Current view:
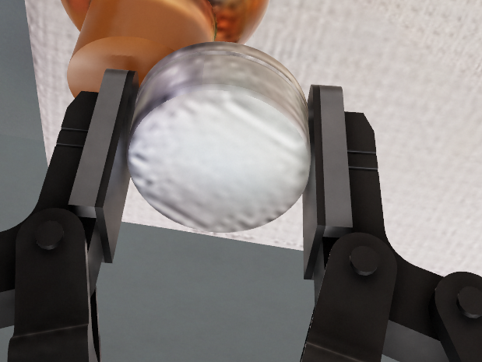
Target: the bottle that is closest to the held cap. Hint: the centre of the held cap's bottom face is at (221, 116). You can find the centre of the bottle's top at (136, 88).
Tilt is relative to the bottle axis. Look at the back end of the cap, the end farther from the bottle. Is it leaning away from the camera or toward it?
Toward it
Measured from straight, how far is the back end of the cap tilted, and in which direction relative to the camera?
14°, toward the camera
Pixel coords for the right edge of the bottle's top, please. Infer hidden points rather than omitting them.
(205, 103)
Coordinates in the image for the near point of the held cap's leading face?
(240, 42)
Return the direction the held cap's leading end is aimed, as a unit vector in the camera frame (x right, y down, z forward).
[0.06, -0.49, 0.87]
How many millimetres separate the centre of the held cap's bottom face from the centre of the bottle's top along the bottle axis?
5 mm
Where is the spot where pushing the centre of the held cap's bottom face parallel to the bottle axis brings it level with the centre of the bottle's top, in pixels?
(223, 100)
